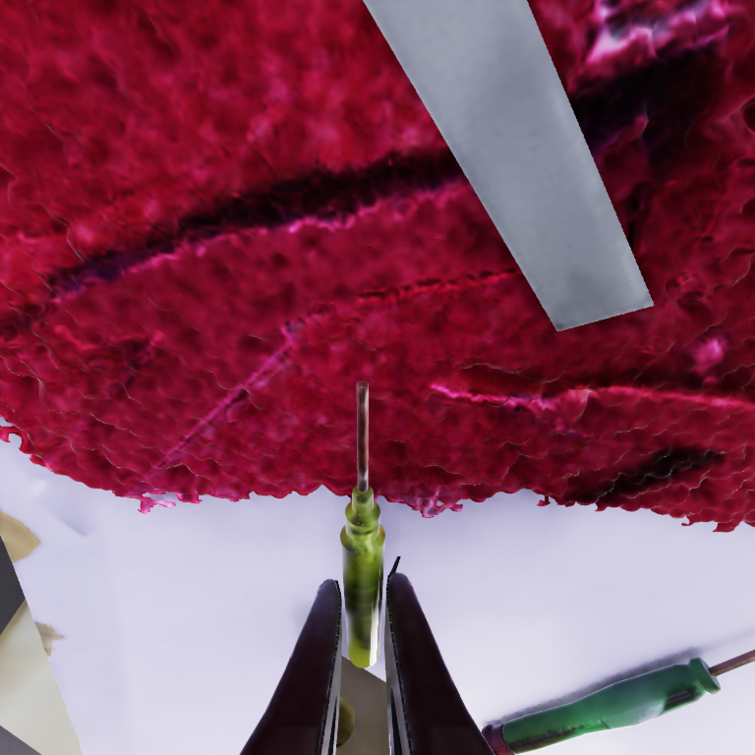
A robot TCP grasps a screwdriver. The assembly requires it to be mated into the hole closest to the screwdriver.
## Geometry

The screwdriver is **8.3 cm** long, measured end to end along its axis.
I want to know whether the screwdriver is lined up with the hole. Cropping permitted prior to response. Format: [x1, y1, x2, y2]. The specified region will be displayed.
[260, 495, 520, 755]
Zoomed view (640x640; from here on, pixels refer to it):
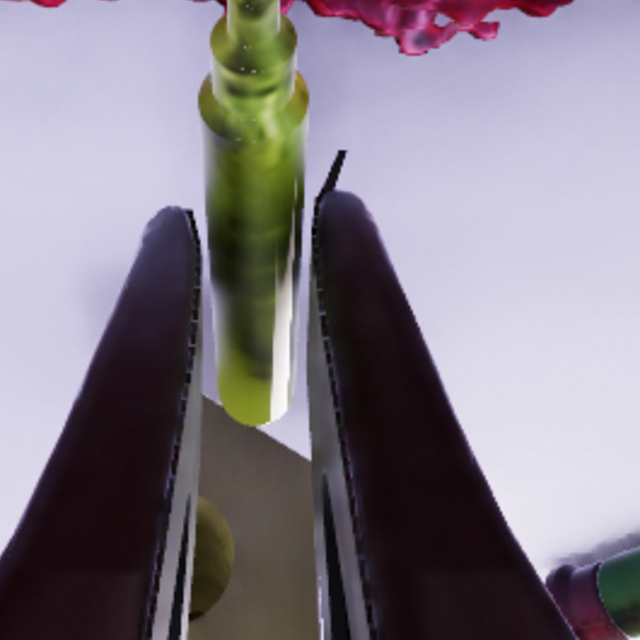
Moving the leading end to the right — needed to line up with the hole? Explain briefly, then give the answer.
Leading end at (256, 386), hole at (178, 556)
Gap along the axis ≈ 19.3 mm
Pushed straight in, it lands at (258, 467)
Its miss has a component of 87.4 px to the right
Scale that way ≈ 9.16 px/mm
Offset = 87.4 / 9.16 = 9.5 mm
Final answer: no
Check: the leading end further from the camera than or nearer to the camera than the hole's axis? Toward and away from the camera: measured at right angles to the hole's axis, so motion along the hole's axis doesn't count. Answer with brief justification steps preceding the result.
Leading end at (256, 386), hole at (178, 556)
Gap along the axis ≈ 19.3 mm
Pushed straight in, it lands at (258, 467)
Its miss has a component of 74.3 px further from the camera
Scale that way ≈ 10.69 px/mm
Offset = 74.3 / 10.69 = 7.0 mm
Final answer: further
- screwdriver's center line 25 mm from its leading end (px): (255, 252)
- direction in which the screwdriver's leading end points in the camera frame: [-0.01, 0.84, 0.55]
